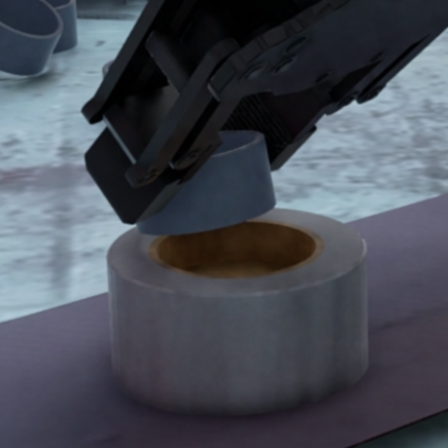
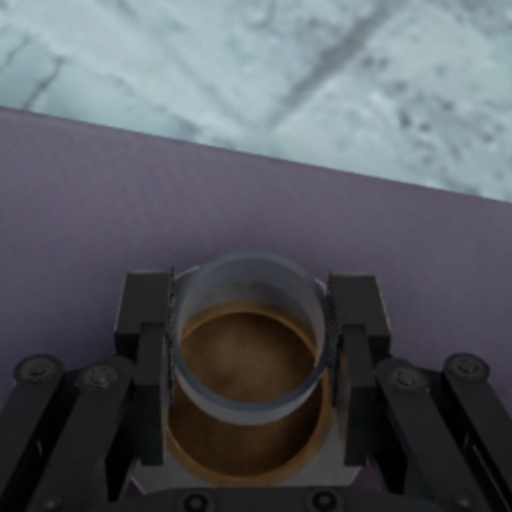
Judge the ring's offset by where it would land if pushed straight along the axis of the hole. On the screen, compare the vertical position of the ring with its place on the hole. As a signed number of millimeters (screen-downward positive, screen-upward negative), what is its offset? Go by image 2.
-8.7 mm

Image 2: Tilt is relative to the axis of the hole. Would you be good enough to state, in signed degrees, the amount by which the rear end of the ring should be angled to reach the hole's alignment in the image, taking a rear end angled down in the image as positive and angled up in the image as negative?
+10.8°

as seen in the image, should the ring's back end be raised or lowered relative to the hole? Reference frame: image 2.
it should be lowered.
